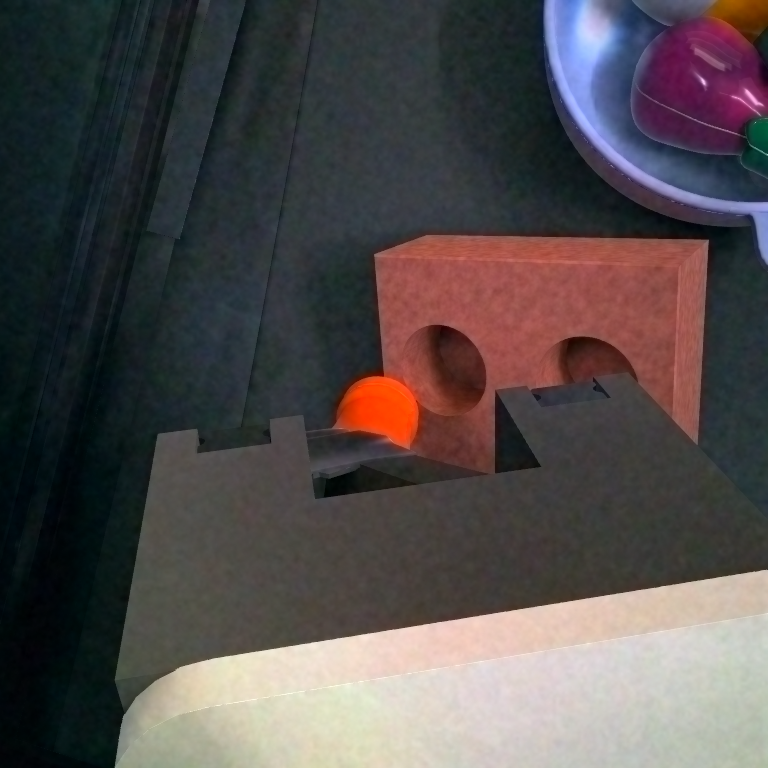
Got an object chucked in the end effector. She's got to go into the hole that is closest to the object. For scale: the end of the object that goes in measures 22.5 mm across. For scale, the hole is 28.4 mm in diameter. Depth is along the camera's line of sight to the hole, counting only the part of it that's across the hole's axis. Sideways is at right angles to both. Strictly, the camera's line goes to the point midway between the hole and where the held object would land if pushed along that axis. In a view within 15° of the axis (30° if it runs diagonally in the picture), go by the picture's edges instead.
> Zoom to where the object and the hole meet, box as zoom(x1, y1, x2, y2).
zoom(300, 260, 560, 520)
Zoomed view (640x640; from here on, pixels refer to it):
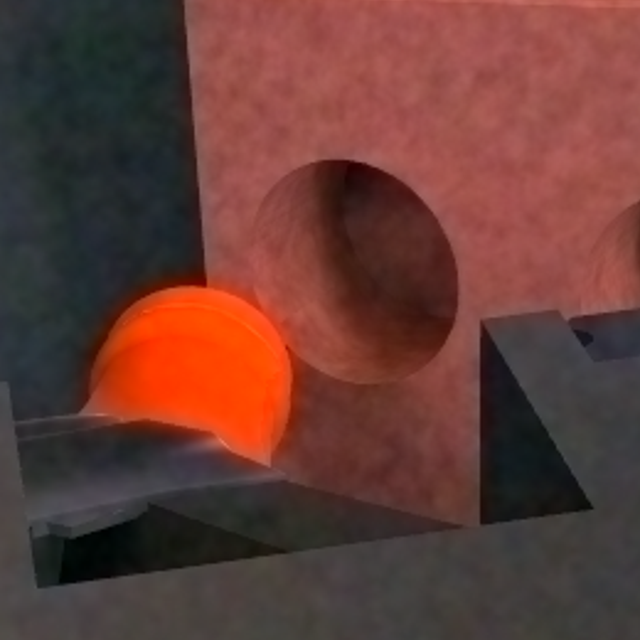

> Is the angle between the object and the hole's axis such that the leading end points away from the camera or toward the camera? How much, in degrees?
14 deg away

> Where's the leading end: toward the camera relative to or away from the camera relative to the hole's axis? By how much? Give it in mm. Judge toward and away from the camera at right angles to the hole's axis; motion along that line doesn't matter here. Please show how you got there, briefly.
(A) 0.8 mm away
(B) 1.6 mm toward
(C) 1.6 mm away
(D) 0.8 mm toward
Leading end at (198, 368), hole at (350, 273)
Gap along the axis ≈ 36.7 mm
Pushed straight in, it lands at (357, 262)
Its miss has a component of 11.4 px toward the camera
Scale that way ≈ 7.0 px/mm
Offset = 11.4 / 7.0 = 1.6 mm
Answer: B

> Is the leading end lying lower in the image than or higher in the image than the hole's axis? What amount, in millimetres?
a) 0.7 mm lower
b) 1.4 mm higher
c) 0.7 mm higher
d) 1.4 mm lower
c

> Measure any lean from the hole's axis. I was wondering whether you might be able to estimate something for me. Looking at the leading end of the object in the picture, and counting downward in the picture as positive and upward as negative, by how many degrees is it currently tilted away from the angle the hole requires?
-19°

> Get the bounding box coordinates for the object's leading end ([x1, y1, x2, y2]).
[105, 282, 292, 449]

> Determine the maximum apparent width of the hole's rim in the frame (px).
236

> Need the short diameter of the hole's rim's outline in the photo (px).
196

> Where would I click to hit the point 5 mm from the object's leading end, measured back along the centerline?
(190, 391)

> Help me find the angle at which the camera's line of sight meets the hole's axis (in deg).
33

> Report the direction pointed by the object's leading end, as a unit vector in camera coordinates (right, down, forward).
[0.15, -0.46, 0.88]

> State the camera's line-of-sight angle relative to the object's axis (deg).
31

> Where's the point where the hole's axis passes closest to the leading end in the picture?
(191, 379)
